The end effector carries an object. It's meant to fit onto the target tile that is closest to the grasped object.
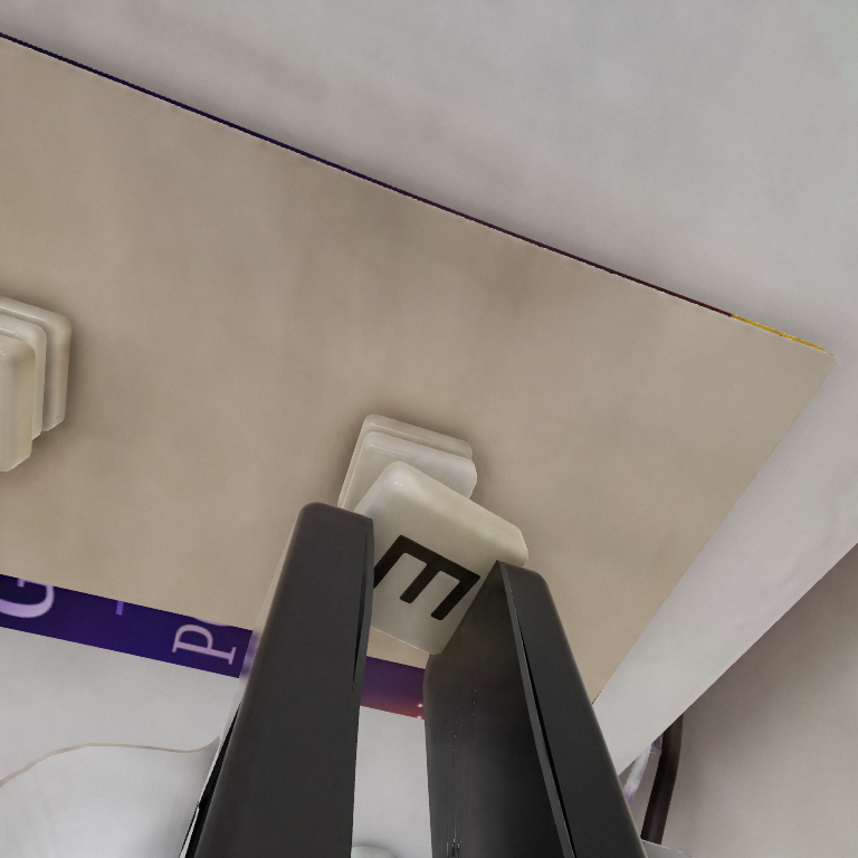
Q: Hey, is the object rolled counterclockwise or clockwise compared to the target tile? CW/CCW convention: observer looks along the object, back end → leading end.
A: Clockwise
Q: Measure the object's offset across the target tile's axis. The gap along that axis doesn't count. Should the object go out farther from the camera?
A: Yes
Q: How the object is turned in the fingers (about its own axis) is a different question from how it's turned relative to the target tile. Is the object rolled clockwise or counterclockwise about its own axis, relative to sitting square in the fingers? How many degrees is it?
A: 11.9 deg clockwise
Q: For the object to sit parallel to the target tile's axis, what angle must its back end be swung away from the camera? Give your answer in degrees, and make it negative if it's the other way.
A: -0.1
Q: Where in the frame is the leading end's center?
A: (416, 550)
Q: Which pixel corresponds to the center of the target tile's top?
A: (405, 508)
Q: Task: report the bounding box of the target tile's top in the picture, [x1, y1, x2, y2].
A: [332, 441, 481, 567]
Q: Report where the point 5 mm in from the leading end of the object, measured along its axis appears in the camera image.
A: (418, 578)
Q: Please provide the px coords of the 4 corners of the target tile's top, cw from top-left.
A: (364, 441), (481, 475), (440, 567), (332, 539)
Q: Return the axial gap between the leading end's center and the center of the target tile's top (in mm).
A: 20.7
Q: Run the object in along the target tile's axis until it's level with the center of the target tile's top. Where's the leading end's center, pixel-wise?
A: (415, 467)
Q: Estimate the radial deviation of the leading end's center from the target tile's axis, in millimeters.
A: 7.8
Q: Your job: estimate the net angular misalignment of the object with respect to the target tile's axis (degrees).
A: 1.8
